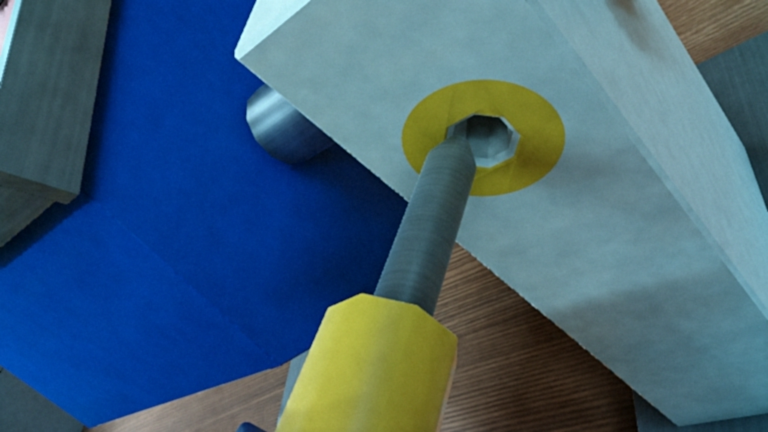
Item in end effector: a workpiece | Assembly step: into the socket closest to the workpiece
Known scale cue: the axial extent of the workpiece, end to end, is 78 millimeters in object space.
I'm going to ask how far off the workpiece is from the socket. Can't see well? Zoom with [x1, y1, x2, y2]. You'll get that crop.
[280, 10, 530, 260]
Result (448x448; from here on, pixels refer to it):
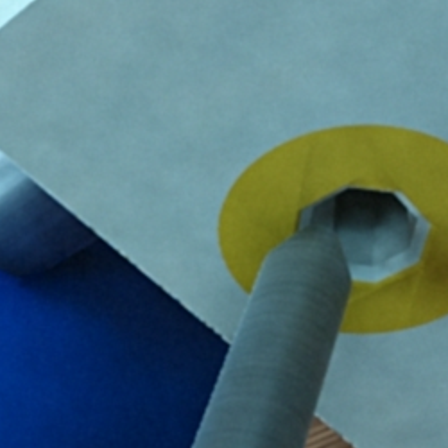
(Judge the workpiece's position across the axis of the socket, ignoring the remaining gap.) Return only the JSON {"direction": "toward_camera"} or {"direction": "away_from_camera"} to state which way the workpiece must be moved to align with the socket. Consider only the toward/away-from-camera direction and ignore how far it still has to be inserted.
{"direction": "away_from_camera"}
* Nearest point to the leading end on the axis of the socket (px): (360, 248)
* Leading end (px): (319, 240)
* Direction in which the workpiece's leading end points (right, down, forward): [0.30, -0.72, 0.63]
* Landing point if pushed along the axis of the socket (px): (319, 232)
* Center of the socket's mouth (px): (361, 239)
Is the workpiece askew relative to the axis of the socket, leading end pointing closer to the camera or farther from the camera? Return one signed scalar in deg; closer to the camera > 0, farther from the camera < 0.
-3.3
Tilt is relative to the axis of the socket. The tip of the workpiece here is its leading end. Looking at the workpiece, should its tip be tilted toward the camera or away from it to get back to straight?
toward
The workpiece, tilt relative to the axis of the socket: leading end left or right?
Right
